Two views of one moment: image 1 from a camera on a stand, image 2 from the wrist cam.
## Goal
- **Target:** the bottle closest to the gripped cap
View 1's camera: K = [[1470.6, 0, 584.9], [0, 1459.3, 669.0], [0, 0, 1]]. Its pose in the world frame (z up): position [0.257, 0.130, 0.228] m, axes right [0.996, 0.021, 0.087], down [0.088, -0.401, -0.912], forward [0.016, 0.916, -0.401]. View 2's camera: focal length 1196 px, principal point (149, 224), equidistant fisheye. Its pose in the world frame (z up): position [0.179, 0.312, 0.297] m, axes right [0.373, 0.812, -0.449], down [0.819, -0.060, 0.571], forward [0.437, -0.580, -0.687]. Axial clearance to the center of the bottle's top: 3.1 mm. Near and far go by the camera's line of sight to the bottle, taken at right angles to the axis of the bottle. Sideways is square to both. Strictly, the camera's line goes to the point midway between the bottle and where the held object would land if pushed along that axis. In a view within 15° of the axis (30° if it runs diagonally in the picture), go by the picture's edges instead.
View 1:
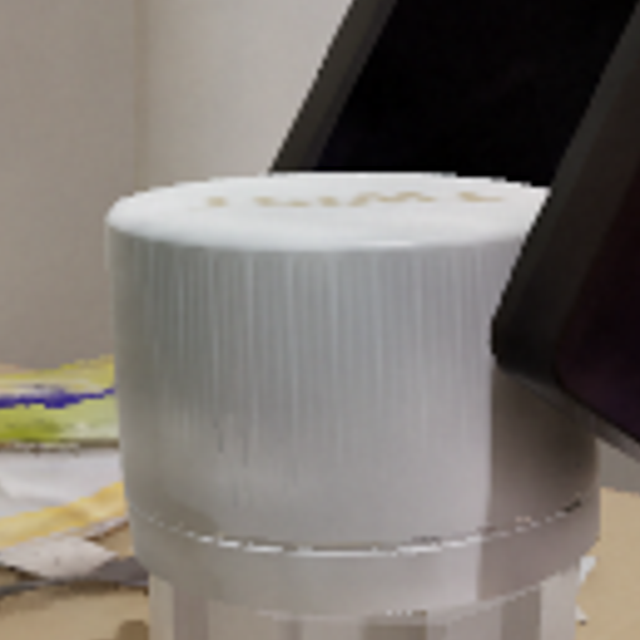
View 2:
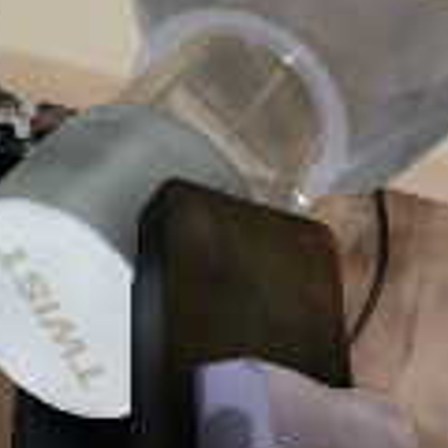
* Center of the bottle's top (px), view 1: (361, 557)
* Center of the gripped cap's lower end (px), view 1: (370, 523)
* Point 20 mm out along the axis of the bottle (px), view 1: (368, 271)
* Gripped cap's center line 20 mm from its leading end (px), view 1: (351, 227)
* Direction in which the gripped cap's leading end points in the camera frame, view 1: [-0.01, 0.90, 0.43]
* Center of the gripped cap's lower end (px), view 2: (151, 219)
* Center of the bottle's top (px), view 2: (169, 199)
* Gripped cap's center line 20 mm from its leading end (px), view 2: (60, 310)
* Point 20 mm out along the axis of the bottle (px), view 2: (91, 299)
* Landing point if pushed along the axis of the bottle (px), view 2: (162, 205)
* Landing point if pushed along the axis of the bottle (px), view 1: (369, 565)
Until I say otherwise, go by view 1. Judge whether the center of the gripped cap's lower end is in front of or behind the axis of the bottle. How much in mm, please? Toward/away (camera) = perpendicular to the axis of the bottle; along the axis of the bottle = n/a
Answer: In front, 1.6 mm
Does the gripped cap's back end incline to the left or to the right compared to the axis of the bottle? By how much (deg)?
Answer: Left, 5 deg
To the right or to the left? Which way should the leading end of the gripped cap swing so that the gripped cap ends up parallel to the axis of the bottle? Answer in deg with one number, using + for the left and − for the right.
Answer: 5
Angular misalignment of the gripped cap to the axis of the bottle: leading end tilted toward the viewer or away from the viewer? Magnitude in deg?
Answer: Away, 1 deg
